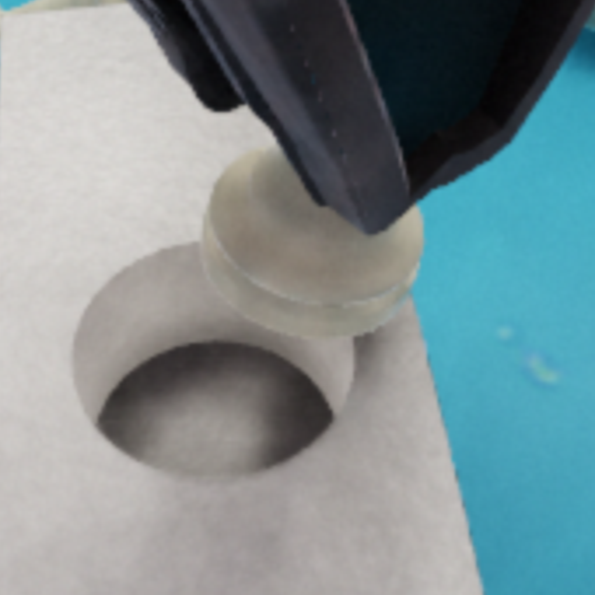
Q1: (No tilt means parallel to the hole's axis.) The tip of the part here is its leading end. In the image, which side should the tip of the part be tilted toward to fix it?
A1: Right

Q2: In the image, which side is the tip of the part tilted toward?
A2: Left

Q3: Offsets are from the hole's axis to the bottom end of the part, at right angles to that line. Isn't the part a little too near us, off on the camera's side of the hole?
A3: No

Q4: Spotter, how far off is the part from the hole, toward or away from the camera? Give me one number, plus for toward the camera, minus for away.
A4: -5.9 mm

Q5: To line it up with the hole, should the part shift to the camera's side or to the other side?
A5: the camera's side

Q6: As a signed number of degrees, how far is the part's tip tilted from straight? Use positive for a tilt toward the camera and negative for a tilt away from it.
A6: +6°

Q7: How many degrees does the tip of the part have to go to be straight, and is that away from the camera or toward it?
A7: 6°, away from the camera

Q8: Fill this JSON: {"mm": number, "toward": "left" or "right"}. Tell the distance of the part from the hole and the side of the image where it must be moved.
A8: {"mm": 6.9, "toward": "left"}

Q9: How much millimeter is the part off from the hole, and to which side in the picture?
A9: 6.9 mm to the right

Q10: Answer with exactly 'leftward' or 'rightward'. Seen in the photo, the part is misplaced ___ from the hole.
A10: rightward
